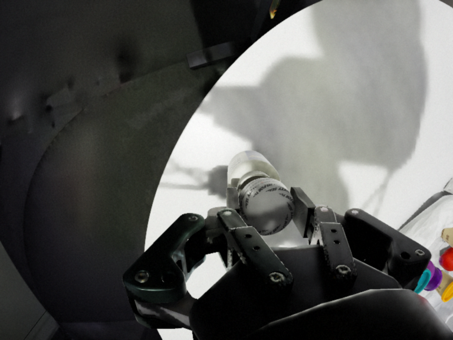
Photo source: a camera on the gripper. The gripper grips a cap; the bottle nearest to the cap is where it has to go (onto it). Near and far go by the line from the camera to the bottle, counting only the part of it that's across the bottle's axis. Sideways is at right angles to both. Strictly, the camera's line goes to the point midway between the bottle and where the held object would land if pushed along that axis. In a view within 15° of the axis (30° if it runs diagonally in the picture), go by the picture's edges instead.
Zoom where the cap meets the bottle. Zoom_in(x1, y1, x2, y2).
zoom_in(210, 130, 320, 240)
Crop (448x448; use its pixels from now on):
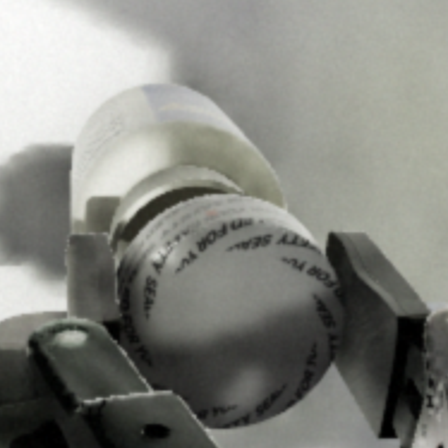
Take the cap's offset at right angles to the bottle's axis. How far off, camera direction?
3.9 mm too far from the camera.
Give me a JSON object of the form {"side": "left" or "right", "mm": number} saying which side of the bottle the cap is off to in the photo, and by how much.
{"side": "right", "mm": 2.1}
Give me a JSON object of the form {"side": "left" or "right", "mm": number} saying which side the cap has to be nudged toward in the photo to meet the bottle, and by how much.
{"side": "left", "mm": 2.1}
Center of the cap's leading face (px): [216, 288]
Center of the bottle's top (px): [193, 263]
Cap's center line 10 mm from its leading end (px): [225, 312]
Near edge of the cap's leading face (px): [181, 201]
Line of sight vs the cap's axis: 26 degrees
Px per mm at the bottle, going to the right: 5.3
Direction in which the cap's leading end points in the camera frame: [-0.02, -0.29, 0.96]
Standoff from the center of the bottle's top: 6.6 mm
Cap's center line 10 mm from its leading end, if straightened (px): [224, 308]
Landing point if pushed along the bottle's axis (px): [211, 276]
